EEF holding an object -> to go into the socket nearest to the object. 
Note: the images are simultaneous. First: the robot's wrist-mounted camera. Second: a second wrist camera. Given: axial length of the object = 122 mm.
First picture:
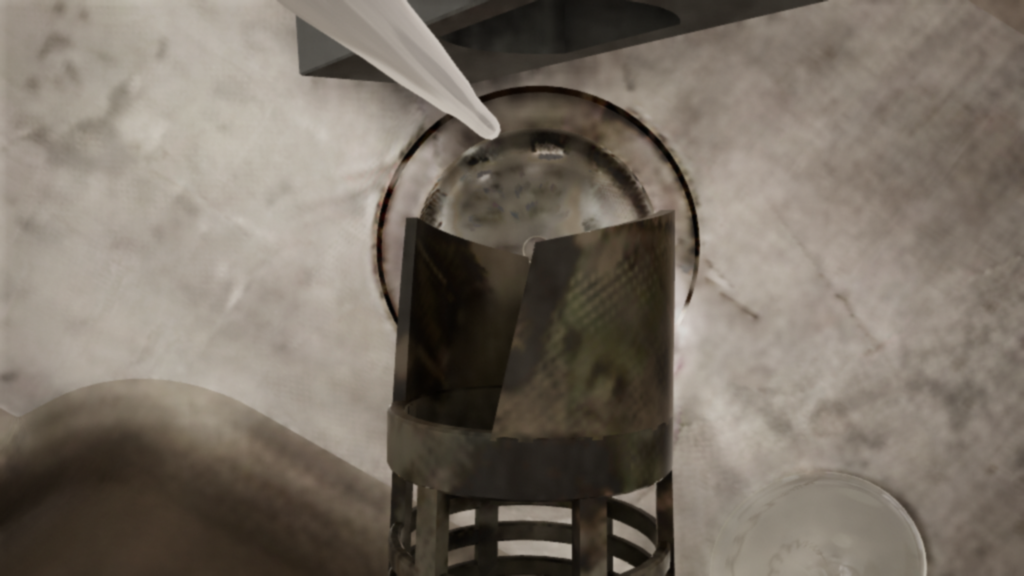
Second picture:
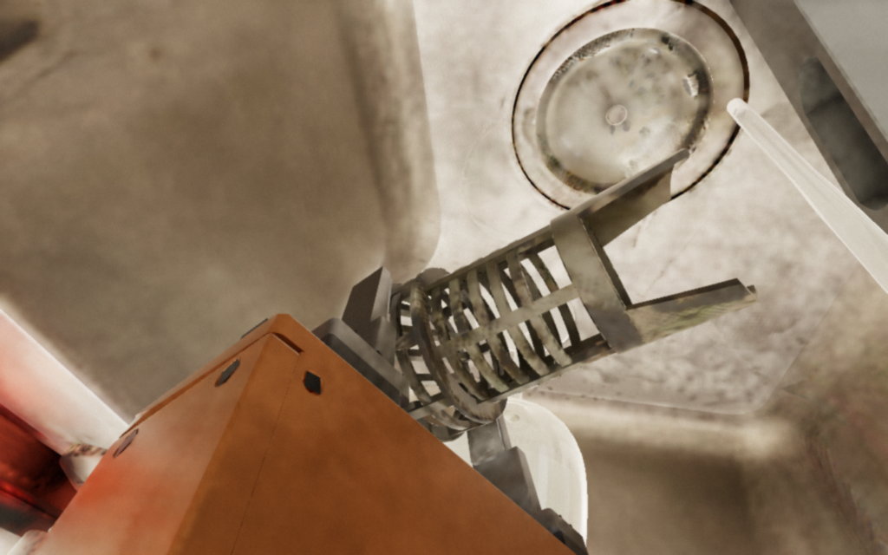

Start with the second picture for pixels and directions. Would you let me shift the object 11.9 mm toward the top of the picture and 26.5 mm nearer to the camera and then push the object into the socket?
Not yet. That move goes the wrong way. Swing the object's back end 4° toward the top of the picture and 8° further from the camera, pivoting on its leading end. Shift the object 11.9 mm toward the top of the picture and 26.5 mm further from the camera. Then slide it straight in.
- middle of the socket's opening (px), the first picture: (555, 30)
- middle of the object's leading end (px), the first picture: (531, 213)
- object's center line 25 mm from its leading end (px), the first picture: (530, 347)
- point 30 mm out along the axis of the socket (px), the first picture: (556, 169)
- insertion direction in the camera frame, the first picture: [-0.02, -0.99, -0.16]
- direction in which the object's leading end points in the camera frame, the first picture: [0.01, -1.00, 0.00]
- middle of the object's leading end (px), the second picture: (723, 221)
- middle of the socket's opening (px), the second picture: (839, 134)
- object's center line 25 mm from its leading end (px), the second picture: (642, 258)
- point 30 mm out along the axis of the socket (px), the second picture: (731, 179)
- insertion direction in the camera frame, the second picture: [0.77, -0.35, -0.53]
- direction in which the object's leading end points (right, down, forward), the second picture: [0.81, -0.44, -0.40]
